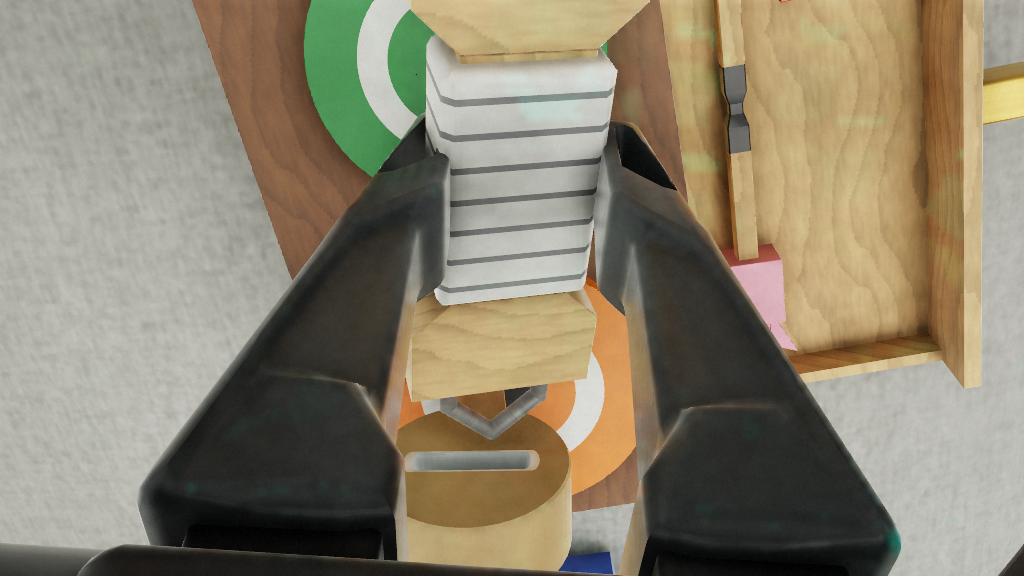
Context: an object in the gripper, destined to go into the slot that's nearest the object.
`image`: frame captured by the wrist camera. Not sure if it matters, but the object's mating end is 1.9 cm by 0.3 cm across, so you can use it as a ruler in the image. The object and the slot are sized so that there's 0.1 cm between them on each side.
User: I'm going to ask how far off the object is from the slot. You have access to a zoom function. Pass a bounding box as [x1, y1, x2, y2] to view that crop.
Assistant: [320, 0, 890, 570]
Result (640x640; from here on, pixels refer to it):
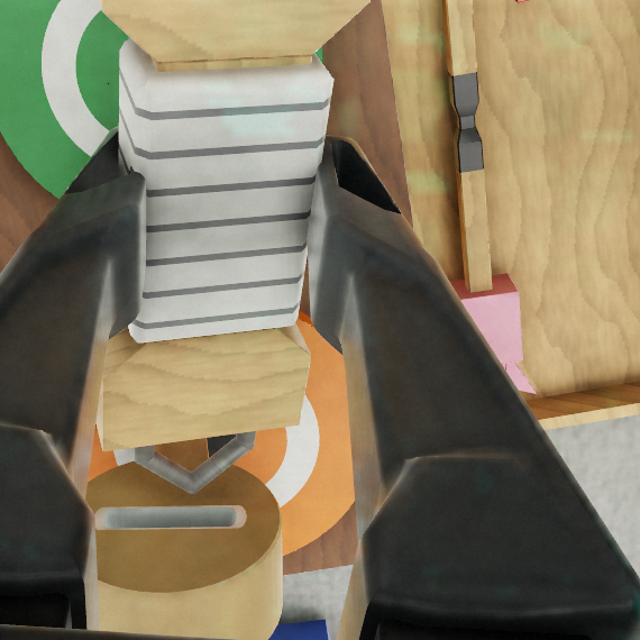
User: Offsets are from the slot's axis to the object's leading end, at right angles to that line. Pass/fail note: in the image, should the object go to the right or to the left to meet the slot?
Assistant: To the left
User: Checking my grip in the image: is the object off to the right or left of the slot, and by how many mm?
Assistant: Right, 3.8 mm
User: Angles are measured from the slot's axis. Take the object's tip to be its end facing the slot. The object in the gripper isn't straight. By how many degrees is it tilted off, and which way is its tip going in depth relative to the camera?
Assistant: 13°, tip away from the camera
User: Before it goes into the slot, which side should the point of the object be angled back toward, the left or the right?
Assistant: It should be angled back toward the right.
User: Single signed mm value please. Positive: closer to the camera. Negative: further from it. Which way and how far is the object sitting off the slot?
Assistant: -3.7
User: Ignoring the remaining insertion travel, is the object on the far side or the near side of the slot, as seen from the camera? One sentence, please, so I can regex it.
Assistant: It is on the far side.
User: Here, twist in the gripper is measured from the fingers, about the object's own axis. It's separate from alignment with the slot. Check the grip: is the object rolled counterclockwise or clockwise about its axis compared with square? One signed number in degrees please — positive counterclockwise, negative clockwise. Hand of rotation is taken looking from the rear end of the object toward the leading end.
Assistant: 16
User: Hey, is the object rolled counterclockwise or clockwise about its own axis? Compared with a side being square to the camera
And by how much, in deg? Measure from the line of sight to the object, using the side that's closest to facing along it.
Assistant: Counterclockwise, 17°
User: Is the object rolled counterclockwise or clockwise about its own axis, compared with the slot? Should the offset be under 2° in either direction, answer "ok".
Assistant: Counterclockwise
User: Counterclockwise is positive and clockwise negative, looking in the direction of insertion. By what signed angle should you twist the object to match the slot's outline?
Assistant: -16°
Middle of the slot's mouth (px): (169, 517)
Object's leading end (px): (191, 490)
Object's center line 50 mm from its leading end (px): (212, 229)
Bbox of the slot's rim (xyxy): [102, 506, 236, 528]
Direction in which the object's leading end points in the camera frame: [-0.07, 0.77, 0.63]
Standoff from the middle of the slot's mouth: 2.3 mm
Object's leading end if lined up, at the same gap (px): (168, 505)
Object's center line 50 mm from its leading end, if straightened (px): (175, 193)
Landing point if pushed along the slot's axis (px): (192, 501)
